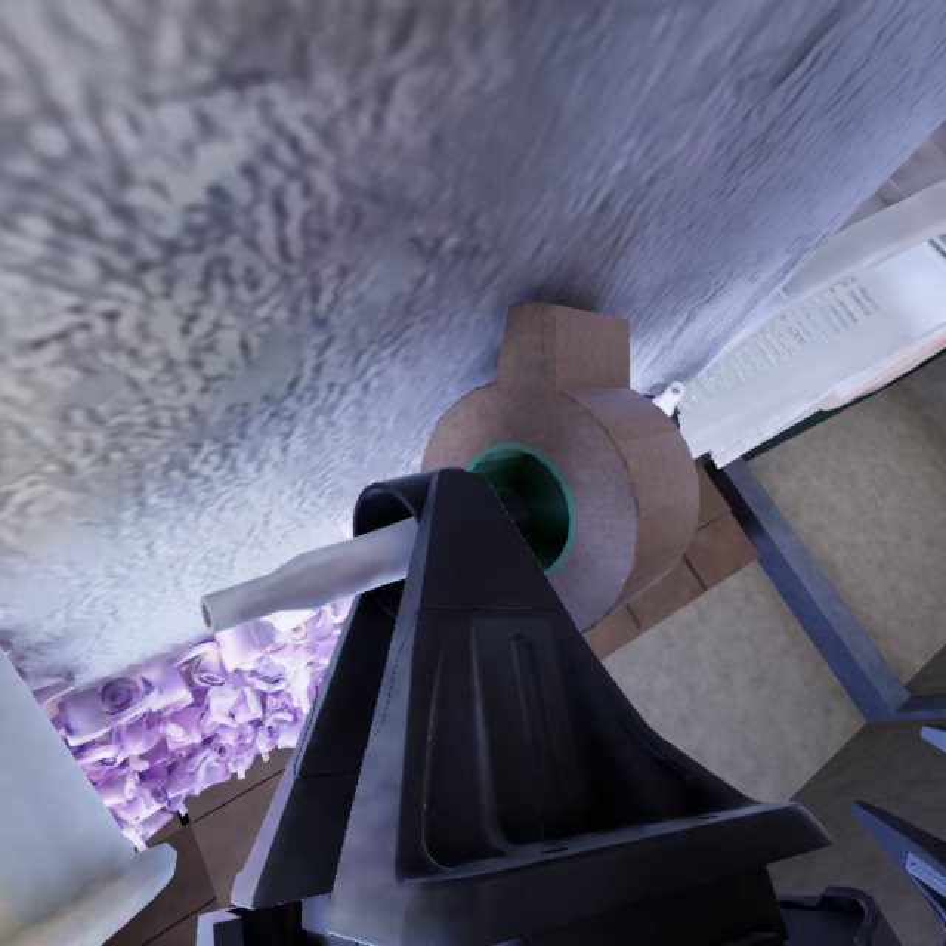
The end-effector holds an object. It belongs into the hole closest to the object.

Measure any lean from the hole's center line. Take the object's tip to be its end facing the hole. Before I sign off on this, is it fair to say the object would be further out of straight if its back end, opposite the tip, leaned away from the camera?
Yes
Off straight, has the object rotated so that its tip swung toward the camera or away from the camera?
Toward the camera
